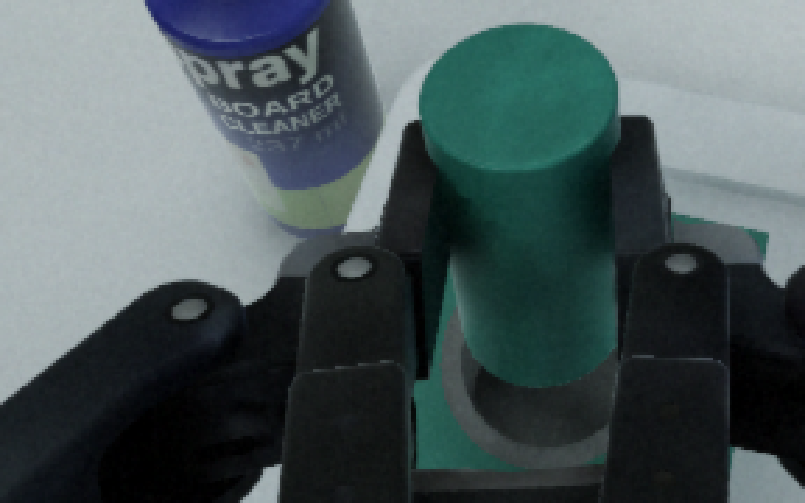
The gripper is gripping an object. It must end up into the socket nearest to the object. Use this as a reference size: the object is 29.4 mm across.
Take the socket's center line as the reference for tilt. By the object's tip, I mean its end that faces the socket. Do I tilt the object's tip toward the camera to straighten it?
No.
